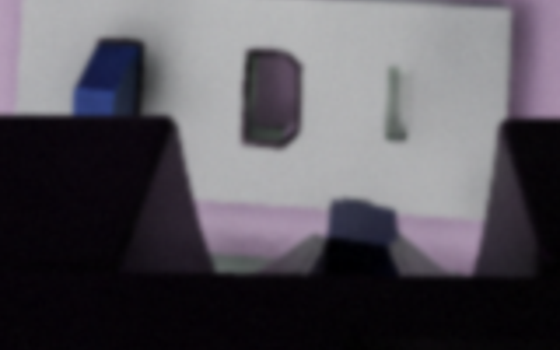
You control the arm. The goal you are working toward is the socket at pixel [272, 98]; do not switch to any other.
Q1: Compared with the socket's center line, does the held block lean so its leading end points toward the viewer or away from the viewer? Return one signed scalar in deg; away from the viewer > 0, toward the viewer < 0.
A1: +4

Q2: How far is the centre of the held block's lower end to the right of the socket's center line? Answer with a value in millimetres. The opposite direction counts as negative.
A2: +23.1

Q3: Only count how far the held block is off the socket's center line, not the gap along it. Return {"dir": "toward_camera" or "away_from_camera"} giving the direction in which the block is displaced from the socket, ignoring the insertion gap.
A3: {"dir": "away_from_camera"}

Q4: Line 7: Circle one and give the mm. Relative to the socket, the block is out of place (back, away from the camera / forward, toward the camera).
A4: Back, away from the camera, 13.6 mm

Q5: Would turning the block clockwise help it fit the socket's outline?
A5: No.
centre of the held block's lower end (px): (356, 244)
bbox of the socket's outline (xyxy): [247, 55, 295, 141]
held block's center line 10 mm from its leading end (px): (356, 266)
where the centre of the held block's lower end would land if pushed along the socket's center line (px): (358, 176)
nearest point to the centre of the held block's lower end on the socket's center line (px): (252, 150)
